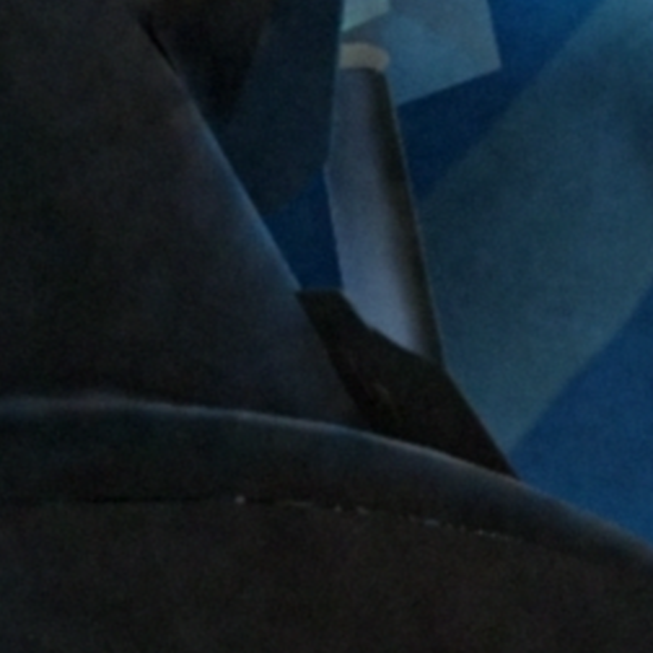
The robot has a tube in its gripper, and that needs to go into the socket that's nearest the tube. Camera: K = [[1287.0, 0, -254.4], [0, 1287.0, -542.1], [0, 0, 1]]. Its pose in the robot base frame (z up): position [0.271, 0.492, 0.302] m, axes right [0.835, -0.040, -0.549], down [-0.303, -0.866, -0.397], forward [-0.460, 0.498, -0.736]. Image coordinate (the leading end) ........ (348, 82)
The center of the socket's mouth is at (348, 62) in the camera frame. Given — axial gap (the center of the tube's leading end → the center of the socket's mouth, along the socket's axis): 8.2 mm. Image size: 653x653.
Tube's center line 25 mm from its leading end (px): (361, 149)
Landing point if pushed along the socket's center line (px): (346, 62)
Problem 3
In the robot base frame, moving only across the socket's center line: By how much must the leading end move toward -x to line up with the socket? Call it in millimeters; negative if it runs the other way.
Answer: -0.8
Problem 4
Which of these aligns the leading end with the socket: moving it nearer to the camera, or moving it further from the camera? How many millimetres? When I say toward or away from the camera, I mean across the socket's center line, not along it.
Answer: Nearer, 0.2 mm
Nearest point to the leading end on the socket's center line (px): (350, 82)
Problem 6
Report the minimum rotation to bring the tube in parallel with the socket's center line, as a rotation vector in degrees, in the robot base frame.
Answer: [-3, -1, -2]
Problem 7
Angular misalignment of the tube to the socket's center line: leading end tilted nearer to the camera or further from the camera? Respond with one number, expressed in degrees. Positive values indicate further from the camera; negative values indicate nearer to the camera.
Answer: -3
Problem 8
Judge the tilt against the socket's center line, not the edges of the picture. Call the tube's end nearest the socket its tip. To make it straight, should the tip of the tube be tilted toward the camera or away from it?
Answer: The tip should be tilted 3° away from the camera.
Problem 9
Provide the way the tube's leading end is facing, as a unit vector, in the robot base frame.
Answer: [-0.01, 0.93, -0.36]
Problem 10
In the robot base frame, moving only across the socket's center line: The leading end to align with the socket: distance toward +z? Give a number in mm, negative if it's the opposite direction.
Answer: 0.0
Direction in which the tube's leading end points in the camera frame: [0.15, -0.66, 0.74]
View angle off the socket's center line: 63 degrees
